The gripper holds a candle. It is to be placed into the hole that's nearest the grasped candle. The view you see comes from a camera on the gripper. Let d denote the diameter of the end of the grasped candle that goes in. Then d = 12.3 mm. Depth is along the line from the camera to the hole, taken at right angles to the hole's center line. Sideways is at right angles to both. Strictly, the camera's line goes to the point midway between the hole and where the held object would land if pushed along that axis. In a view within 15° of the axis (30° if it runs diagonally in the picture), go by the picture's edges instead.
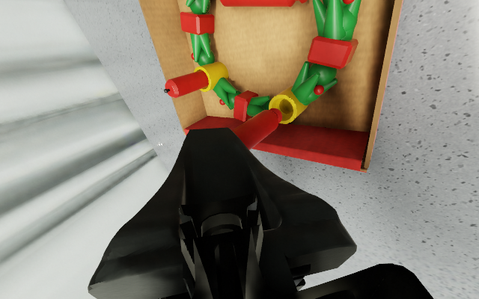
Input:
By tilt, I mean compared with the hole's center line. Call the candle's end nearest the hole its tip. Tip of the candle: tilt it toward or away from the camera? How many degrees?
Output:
Away, 3°

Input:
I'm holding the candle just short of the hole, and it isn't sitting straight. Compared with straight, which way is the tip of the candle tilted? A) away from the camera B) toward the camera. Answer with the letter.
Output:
B

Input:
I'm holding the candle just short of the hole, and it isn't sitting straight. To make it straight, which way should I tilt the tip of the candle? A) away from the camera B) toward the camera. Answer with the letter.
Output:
A
